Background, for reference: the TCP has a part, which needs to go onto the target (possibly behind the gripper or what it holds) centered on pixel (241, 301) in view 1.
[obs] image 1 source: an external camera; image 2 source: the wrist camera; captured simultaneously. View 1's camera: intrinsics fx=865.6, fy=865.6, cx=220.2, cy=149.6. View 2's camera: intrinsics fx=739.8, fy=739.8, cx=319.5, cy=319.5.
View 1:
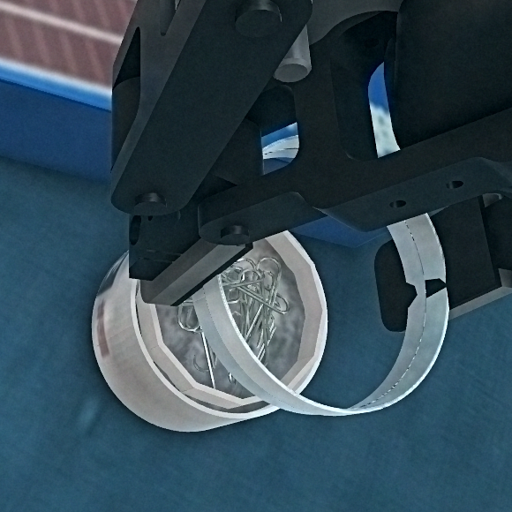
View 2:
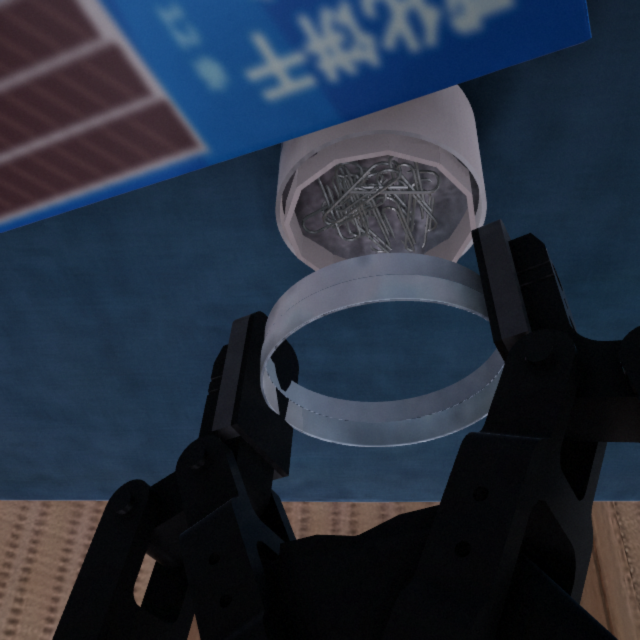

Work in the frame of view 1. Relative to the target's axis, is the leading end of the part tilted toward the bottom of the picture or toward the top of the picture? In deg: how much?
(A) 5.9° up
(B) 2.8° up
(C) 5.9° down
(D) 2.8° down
B
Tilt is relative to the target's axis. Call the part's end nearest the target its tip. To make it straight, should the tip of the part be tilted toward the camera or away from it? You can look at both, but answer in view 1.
The tip should be tilted 2.4° away from the camera.
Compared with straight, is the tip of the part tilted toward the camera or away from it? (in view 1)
The tip is tilted 2.4° toward the camera.
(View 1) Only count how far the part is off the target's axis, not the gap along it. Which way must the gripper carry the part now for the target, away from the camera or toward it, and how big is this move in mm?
Away from the camera, 2 mm.
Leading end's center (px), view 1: (305, 279)
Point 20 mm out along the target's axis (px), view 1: (278, 283)
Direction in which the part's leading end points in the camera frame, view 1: [-0.47, 0.33, 0.82]
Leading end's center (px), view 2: (384, 336)
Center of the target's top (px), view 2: (380, 227)
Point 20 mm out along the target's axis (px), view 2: (381, 284)
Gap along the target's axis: 34 mm
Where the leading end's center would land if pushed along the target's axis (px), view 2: (381, 235)
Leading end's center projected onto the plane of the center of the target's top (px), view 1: (238, 312)
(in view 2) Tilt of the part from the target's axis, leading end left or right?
Left
